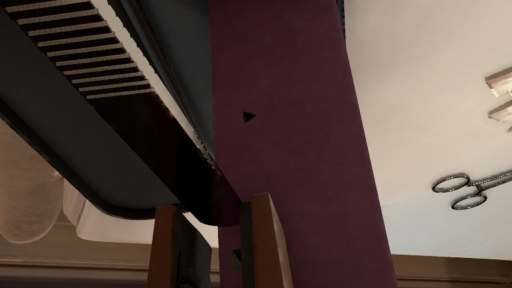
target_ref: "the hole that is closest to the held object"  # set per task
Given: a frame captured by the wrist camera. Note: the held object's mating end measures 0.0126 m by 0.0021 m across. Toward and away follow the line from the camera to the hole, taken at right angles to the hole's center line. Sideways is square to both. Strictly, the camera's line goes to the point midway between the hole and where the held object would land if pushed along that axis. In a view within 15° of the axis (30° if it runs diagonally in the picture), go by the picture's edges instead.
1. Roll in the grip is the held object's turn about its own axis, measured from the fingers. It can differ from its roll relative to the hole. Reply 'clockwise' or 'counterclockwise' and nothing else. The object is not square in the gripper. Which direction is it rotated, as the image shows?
clockwise
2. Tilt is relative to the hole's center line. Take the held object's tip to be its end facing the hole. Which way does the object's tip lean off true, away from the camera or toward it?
Away
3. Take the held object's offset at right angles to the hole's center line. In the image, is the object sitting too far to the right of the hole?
No
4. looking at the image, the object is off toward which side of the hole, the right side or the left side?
the left side
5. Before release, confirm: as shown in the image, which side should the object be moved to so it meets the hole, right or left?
Right
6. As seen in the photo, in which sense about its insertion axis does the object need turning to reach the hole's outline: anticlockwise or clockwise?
anticlockwise
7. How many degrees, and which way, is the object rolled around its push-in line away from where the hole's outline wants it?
4.0° clockwise.
